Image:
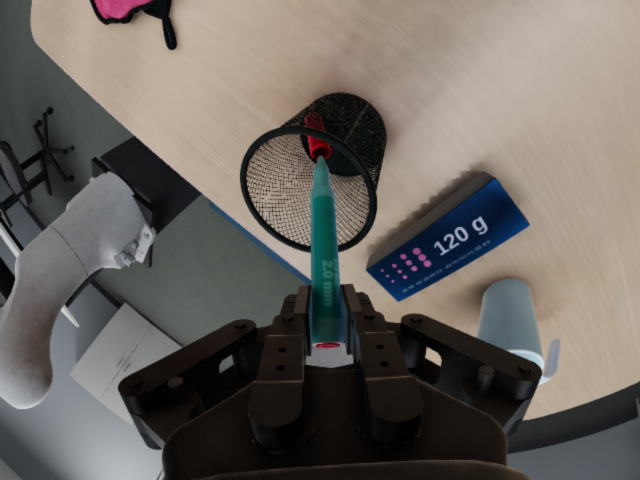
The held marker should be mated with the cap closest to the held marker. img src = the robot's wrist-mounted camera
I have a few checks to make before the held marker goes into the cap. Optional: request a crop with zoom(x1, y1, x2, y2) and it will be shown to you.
zoom(270, 100, 370, 200)
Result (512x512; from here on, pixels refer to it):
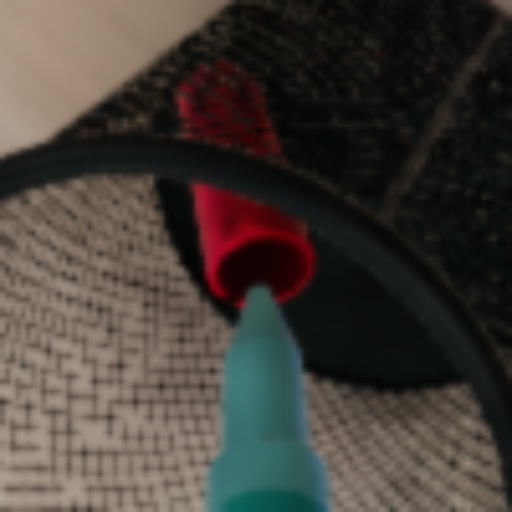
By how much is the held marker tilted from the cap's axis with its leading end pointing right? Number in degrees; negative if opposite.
8
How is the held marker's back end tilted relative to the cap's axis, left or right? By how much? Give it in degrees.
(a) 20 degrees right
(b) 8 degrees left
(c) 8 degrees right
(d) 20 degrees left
b
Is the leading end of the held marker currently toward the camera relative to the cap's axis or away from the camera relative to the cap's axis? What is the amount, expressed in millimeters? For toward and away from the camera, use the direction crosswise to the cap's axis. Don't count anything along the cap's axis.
4 mm toward
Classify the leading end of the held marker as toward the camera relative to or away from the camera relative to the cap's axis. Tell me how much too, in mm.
4 mm toward
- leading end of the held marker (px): (259, 291)
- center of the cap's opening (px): (262, 270)
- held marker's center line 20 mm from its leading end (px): (263, 390)
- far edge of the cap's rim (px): (269, 300)
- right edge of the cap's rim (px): (307, 260)
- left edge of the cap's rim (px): (217, 281)
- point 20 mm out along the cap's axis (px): (286, 369)
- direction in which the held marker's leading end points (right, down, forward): [-0.03, -0.86, 0.50]
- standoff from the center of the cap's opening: 8 mm
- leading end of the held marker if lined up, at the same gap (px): (271, 308)
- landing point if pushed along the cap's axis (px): (250, 253)
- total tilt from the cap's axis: 9 degrees
